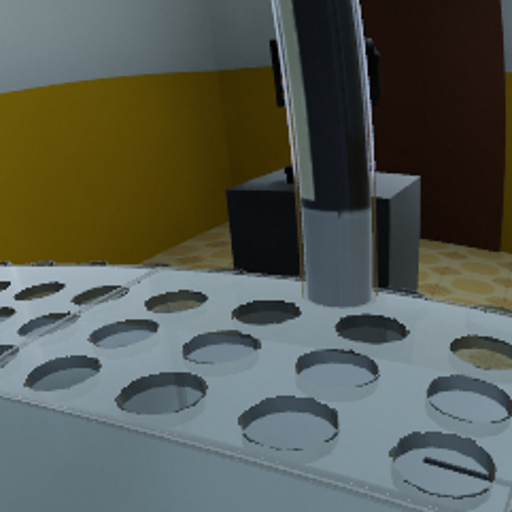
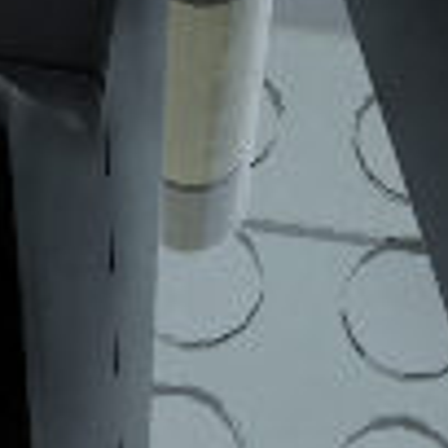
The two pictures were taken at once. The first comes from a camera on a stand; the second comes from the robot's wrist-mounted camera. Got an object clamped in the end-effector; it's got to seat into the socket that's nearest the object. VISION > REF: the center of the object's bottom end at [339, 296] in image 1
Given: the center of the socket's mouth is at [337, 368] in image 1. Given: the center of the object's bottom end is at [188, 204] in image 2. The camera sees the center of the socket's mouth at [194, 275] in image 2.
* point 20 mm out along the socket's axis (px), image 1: [336, 226]
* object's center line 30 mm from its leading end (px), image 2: [200, 30]
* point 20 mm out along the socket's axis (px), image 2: [197, 179]
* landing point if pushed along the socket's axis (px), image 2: [187, 256]
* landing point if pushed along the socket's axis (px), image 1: [338, 374]
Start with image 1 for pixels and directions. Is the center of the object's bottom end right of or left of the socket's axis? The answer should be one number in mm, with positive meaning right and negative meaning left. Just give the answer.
0
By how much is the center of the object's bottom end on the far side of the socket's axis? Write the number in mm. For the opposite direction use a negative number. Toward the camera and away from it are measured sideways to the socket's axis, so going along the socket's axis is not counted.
-2
